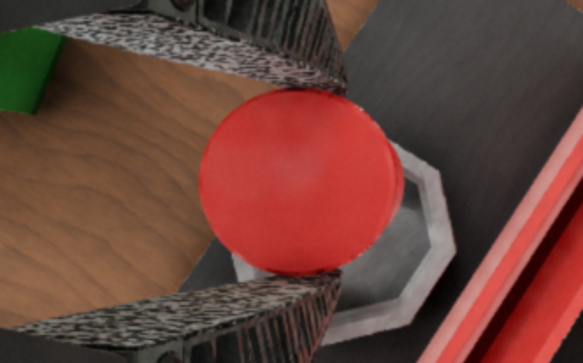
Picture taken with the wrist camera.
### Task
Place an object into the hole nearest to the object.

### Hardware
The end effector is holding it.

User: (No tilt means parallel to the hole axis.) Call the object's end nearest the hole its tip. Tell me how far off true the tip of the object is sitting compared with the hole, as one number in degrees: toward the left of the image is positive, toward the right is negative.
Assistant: -7°

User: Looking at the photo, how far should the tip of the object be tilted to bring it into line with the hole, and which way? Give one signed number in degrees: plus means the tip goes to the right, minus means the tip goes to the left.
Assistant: -7°

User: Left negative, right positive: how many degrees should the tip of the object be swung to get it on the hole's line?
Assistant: -7°

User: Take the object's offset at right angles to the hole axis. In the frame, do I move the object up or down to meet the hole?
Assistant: down

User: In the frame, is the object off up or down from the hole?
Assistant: up
